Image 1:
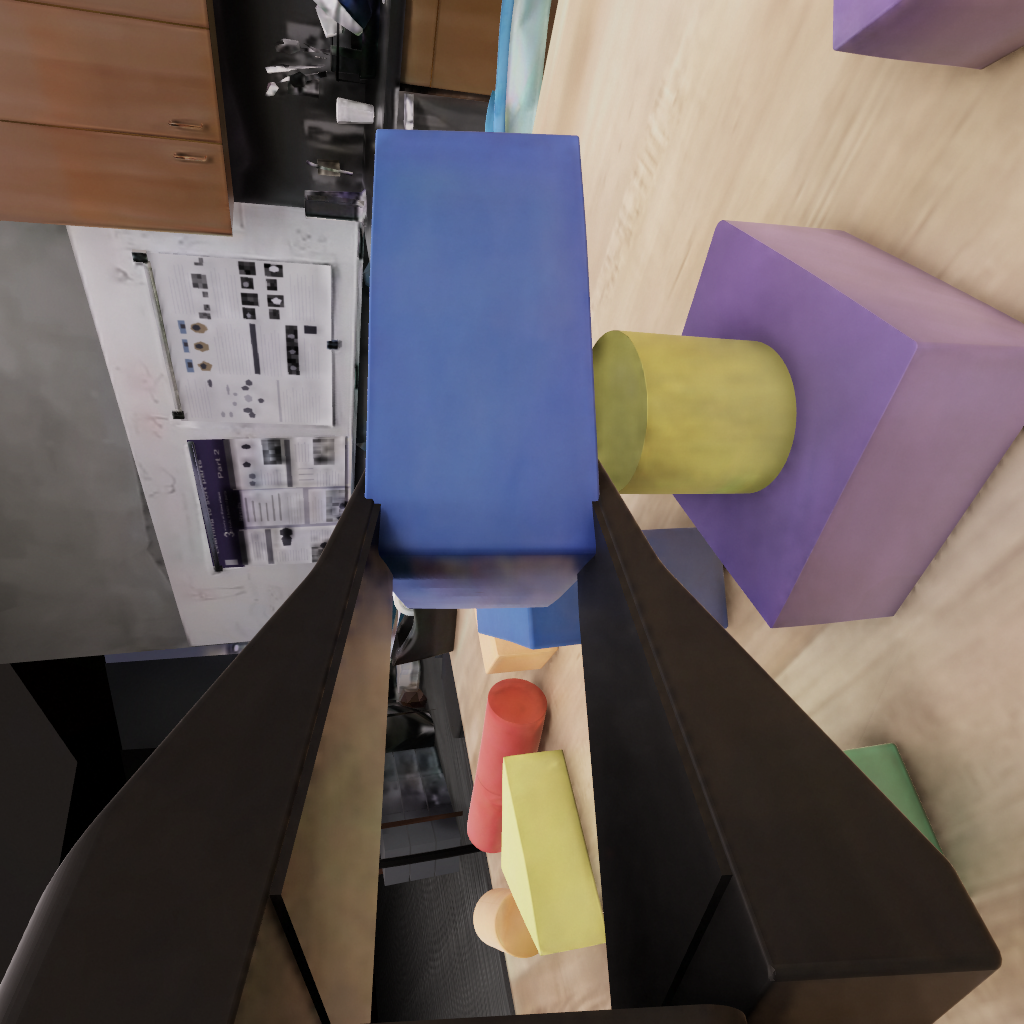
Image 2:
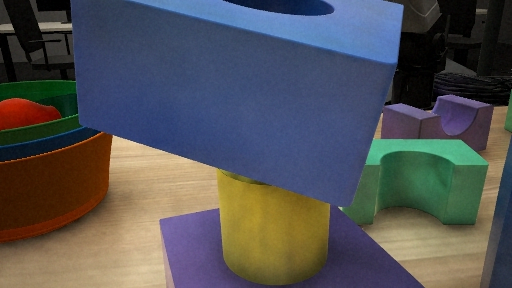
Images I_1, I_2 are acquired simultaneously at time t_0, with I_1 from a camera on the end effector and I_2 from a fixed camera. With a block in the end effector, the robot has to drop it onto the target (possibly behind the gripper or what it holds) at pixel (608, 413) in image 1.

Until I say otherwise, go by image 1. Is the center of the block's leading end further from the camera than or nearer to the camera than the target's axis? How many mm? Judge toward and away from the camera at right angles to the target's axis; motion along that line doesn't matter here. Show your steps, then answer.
Image 1: leading end at (562, 413), target at (608, 413)
Image 2: leading end at (251, 109), target at (273, 158)
Let g be the gap along the axis, d the offset away from image 1's camera, and s the offset downward in image 1
s ≈ -0.1 mm
In image 1 it looks 10.0 mm out along the axis: 0.91 g + 0.42 d = 10.0
In image 2 it looks -7.1 mm across the axis (right is positive): 0.79 d + 0.62 s = -7.1
Solving: g = 15.1 mm, d = -8.9 mm
So: Nearer, 8.9 mm

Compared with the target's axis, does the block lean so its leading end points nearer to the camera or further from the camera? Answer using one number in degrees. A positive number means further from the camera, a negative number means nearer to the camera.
-13
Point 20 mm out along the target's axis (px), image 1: (528, 413)
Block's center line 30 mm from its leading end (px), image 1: (423, 413)
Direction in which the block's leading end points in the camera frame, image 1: [1.00, -0.01, 0.07]
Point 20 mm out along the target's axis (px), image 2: (273, 99)
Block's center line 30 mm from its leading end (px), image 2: (266, 18)
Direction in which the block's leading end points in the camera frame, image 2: [-0.15, 0.86, 0.49]
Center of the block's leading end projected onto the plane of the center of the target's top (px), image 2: (252, 152)
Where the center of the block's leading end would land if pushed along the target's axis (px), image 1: (625, 412)

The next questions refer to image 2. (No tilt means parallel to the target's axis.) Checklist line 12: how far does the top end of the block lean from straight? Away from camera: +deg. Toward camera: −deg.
-9°

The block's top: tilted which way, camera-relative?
Toward the camera.

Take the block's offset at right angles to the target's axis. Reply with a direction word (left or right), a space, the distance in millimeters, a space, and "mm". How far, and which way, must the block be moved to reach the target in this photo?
right 7.0 mm

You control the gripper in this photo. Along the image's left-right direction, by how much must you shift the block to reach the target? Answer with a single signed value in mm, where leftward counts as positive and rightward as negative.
-7.0 mm
